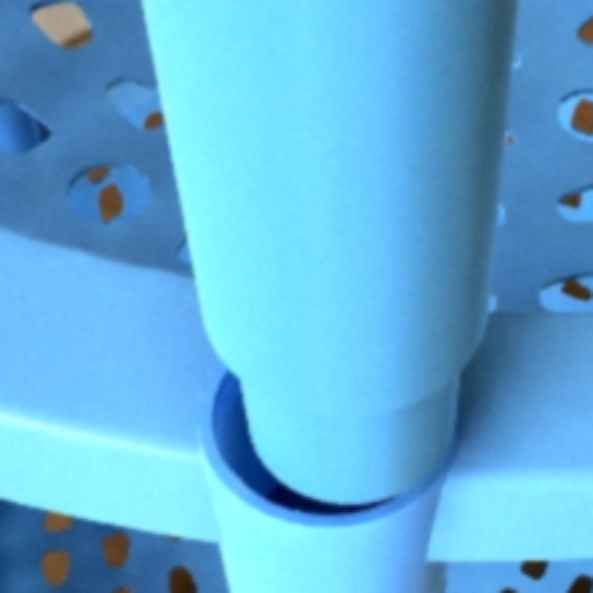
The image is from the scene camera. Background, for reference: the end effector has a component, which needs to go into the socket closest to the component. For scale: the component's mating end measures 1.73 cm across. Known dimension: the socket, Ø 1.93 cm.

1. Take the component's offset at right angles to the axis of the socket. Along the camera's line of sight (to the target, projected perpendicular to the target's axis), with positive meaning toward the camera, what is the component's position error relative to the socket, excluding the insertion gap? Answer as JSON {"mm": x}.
{"mm": 1.4}
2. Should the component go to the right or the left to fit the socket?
It should go to the left.
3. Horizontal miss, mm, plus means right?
1.7 mm
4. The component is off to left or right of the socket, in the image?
Right
